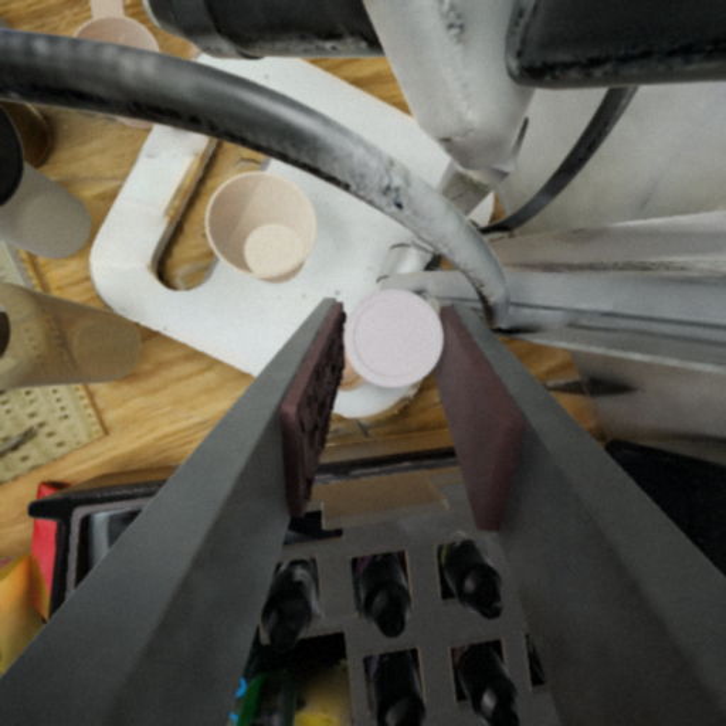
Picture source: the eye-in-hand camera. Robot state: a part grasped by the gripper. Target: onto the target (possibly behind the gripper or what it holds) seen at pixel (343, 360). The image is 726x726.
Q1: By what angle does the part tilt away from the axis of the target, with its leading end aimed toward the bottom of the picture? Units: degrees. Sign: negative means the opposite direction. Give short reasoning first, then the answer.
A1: Leading end at (392, 340)
10 mm back along its center line: (394, 333)
If it were straight, that would be at (400, 336)
The difference has a component of 2.9 px toward the top of the picture
At about 4.53 px/mm, that's 2.9 / 4.53 = 0.6 mm
Its tail end leans asin(0.6 / 10) = 3° that way, so its leading end points toward the bottom of the picture
Answer: 3

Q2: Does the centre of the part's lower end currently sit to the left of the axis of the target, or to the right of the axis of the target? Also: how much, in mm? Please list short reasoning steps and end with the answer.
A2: Leading end at (392, 340), target at (343, 360)
Gap along the axis ≈ 33.4 mm
Pushed straight on, it lands at (375, 349)
Its miss has a component of 31.9 px to the right
Scale that way ≈ 2.91 px/mm
Offset = 31.9 / 2.91 = 11.0 mm
Answer: Right, 11.0 mm

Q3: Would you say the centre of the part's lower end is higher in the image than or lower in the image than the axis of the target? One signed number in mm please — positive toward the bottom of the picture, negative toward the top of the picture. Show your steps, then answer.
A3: Leading end at (392, 340), target at (343, 360)
Gap along the axis ≈ 33.4 mm
Pushed straight on, it lands at (375, 349)
Its miss has a component of 10.9 px toward the top of the picture
Scale that way ≈ 2.92 px/mm
Offset = 10.9 / 2.92 = 3.7 mm
Answer: -3.7

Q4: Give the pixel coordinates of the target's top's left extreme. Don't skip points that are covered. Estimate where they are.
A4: (311, 360)

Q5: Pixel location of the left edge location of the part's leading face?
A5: (345, 341)

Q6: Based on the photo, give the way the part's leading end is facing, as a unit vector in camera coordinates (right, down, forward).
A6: [0.03, 0.09, 1.00]

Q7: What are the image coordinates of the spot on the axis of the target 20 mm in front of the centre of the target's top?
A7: (346, 358)

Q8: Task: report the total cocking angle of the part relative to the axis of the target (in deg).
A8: 8 deg
